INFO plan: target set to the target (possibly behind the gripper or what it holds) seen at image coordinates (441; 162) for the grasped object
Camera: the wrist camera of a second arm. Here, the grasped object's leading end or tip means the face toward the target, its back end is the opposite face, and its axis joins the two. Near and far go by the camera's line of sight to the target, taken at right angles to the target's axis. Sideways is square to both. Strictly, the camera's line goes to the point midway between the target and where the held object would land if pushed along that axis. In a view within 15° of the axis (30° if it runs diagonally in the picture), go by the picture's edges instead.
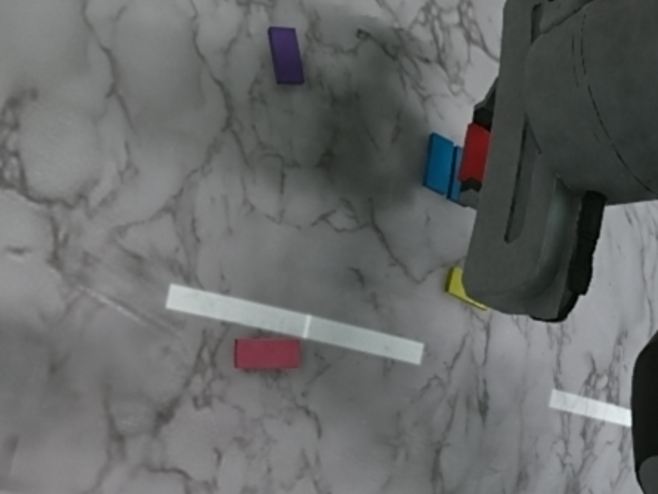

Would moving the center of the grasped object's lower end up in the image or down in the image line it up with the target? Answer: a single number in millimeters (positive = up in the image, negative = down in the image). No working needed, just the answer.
4.1
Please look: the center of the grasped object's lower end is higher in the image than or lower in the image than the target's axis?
lower
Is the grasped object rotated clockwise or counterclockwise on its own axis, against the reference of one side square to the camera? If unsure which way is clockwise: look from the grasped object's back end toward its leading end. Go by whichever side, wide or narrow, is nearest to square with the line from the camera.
clockwise
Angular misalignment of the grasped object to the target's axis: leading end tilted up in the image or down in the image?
up
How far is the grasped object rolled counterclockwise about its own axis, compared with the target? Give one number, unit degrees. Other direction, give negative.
-3
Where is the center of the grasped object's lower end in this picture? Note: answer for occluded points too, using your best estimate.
[472, 157]
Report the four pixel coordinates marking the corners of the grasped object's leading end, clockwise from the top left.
[467, 123], [487, 136], [476, 192], [455, 180]
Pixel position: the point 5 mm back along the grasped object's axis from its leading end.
[476, 156]
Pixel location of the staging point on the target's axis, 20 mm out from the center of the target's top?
[456, 157]
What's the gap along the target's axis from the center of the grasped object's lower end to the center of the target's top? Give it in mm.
37.0 mm
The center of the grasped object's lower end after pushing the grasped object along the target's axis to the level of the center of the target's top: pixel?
[442, 168]
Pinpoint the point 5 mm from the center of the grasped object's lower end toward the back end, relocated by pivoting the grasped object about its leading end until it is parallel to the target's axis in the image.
[476, 156]
